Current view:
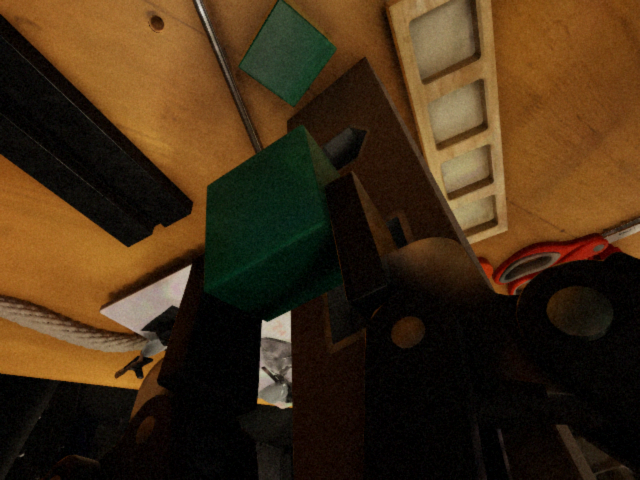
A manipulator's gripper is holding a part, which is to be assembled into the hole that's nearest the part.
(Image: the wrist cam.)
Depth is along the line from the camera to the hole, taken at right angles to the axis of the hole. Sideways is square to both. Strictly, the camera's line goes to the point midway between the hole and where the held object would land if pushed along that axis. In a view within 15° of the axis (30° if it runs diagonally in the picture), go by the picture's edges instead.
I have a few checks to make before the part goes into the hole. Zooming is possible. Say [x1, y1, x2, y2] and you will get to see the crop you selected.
[150, 100, 460, 410]
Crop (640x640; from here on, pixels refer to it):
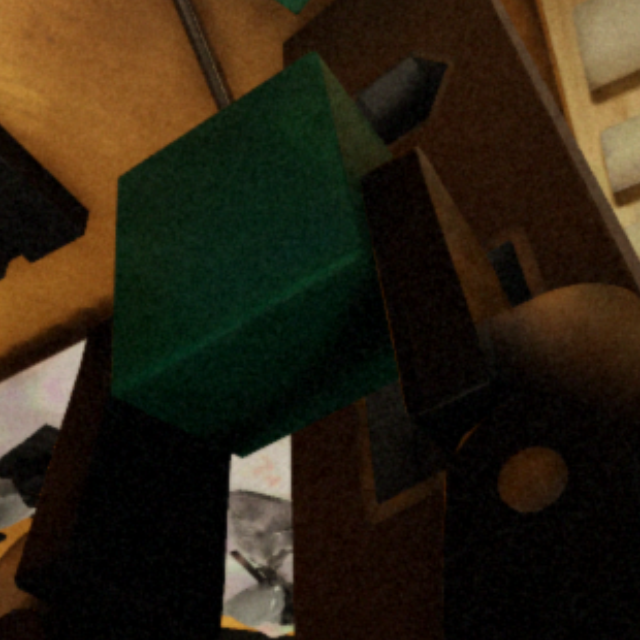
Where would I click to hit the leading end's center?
(325, 304)
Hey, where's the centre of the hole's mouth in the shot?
(447, 364)
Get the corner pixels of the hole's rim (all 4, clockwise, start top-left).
(357, 329), (511, 239), (573, 413), (376, 504)
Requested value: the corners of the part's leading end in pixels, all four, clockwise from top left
(224, 259), (400, 164), (462, 365), (241, 459)
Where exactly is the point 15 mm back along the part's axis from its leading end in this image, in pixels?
(260, 250)
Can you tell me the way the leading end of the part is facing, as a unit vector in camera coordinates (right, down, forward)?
[0.49, 0.45, 0.75]
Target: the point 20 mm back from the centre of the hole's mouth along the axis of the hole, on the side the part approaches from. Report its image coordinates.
(371, 299)
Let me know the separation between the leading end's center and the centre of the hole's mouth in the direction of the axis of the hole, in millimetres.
25.7
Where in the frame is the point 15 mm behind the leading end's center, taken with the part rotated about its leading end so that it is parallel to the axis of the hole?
(247, 242)
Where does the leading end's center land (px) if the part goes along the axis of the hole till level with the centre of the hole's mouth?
(430, 388)
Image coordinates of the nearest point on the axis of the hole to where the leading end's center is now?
(345, 277)
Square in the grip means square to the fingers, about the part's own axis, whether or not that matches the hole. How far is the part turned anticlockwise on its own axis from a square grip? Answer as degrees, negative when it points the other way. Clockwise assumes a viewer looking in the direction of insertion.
-1
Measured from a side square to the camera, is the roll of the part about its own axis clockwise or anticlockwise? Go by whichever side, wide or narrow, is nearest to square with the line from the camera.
Clockwise
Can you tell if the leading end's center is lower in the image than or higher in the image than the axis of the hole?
Lower
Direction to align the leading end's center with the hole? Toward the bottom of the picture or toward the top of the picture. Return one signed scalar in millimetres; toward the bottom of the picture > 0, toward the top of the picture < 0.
-4.6
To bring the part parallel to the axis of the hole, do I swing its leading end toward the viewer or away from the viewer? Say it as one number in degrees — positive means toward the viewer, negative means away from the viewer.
13
